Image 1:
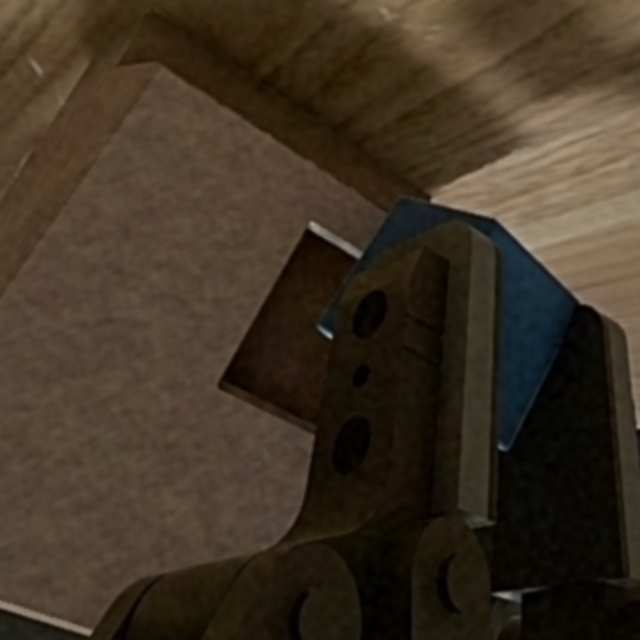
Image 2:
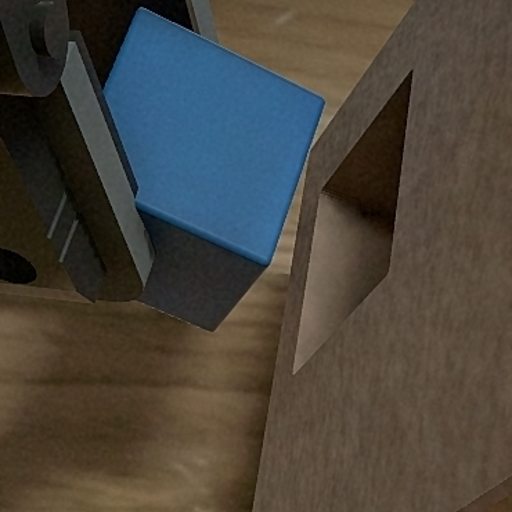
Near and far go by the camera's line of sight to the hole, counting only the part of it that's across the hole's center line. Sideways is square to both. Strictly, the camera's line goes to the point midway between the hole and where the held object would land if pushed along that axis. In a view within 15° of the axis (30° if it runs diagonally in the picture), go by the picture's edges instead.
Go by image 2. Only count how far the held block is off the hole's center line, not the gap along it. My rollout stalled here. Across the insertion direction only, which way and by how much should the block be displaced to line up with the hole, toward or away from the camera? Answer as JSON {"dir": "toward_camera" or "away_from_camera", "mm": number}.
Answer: {"dir": "toward_camera", "mm": 12.1}

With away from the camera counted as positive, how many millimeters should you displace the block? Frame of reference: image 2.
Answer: -12.1 mm

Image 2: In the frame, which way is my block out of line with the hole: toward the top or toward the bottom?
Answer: bottom

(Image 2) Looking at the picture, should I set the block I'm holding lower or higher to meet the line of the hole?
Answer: higher

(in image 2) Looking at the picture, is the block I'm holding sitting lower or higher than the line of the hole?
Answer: lower

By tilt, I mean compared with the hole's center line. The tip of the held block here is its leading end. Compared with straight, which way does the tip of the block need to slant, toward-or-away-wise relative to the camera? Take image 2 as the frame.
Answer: Away from the camera

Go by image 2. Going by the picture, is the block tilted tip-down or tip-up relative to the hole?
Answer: tip-down
